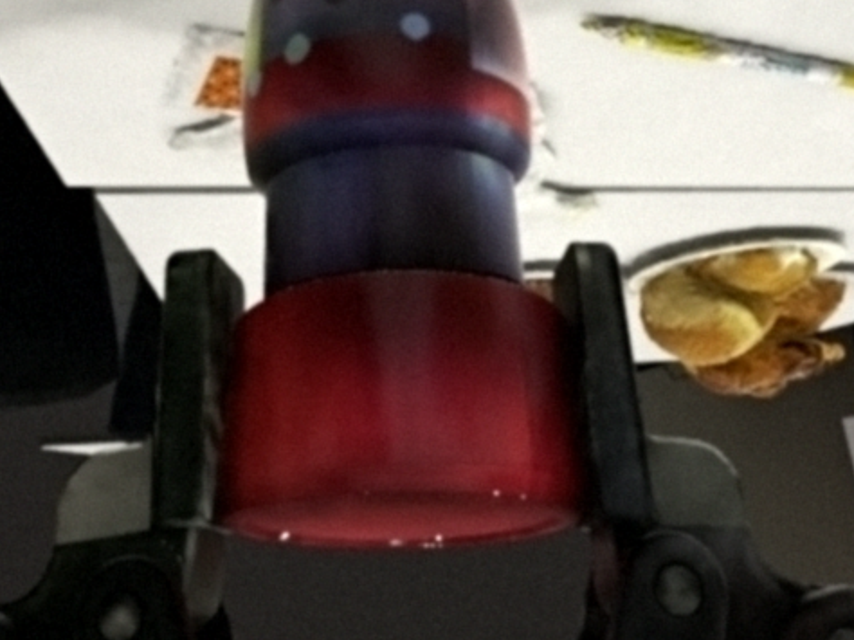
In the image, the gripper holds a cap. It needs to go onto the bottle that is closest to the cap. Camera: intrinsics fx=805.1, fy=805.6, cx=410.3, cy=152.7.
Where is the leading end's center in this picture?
[400, 336]
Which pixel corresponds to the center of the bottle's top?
[395, 300]
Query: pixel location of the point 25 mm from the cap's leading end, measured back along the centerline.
[400, 508]
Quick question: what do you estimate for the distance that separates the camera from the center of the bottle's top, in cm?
13.1 cm
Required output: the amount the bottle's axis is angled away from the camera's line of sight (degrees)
78°
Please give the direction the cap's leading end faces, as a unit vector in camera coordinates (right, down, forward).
[-0.01, -0.84, 0.54]
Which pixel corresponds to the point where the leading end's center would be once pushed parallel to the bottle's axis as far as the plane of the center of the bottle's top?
[398, 300]
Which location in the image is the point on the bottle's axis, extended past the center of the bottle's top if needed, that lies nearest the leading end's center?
[397, 337]
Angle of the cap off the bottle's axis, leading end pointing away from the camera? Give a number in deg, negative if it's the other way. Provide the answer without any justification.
10
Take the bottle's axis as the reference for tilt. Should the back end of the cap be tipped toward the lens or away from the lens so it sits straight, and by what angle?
Away from the lens, 10°
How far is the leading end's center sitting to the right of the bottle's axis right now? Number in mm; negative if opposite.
0.5
